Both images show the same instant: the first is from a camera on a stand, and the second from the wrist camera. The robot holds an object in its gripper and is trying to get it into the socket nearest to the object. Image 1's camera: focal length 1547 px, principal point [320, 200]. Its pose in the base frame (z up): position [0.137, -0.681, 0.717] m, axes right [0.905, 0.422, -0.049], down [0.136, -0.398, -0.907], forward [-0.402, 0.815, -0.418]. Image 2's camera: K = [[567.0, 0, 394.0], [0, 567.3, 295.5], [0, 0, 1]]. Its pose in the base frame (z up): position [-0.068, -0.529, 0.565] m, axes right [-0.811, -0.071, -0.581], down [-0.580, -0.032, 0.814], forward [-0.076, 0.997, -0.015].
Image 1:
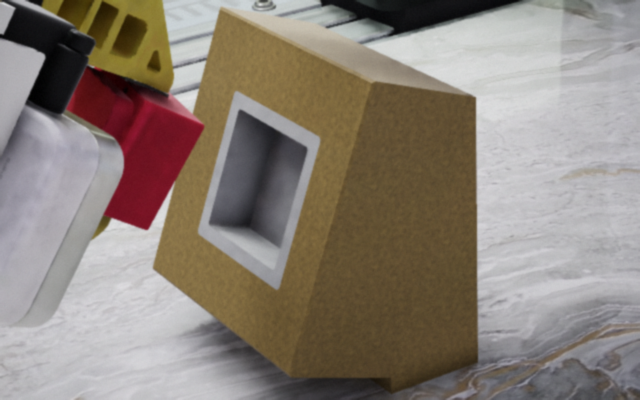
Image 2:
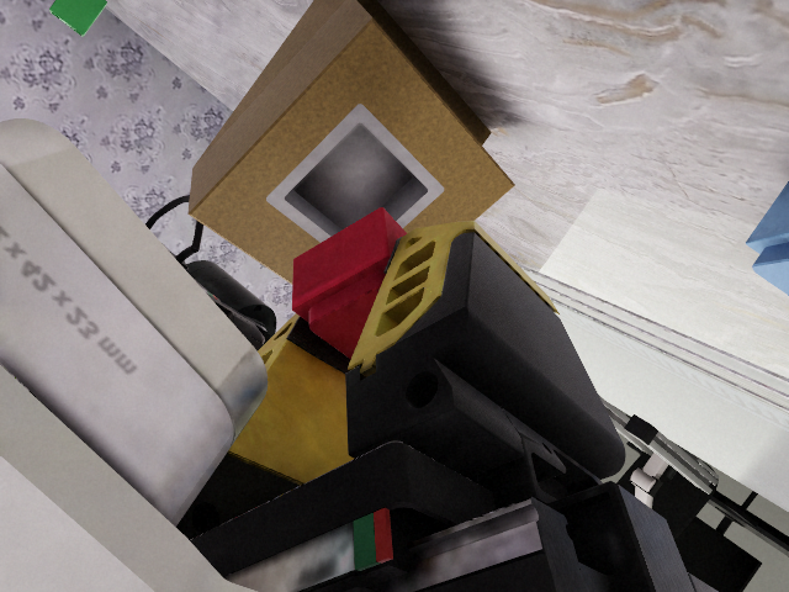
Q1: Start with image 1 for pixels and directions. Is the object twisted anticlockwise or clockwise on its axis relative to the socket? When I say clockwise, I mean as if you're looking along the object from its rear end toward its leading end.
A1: Clockwise
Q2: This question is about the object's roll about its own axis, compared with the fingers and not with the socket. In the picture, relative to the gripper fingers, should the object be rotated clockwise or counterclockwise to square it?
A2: It should be rotated counterclockwise.
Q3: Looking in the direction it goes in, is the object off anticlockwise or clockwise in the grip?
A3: clockwise
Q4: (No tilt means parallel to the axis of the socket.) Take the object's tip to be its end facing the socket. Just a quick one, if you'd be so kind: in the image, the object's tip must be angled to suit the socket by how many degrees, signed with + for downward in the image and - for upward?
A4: -13.3°
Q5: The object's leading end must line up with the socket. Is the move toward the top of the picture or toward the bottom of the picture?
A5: Down
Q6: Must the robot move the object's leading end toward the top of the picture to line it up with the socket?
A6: No
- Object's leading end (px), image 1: [152, 154]
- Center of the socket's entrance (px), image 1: [256, 187]
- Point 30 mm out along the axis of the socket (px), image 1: [165, 179]
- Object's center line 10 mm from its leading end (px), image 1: [121, 142]
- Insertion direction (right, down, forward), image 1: [0.78, 0.07, 0.62]
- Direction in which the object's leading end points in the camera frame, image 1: [0.73, 0.30, 0.61]
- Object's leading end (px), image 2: [368, 264]
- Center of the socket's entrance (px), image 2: [358, 194]
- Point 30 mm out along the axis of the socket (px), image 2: [376, 240]
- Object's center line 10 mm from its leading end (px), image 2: [371, 289]
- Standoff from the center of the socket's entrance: 35 mm
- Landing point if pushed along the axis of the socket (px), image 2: [348, 208]
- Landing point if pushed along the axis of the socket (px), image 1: [258, 165]
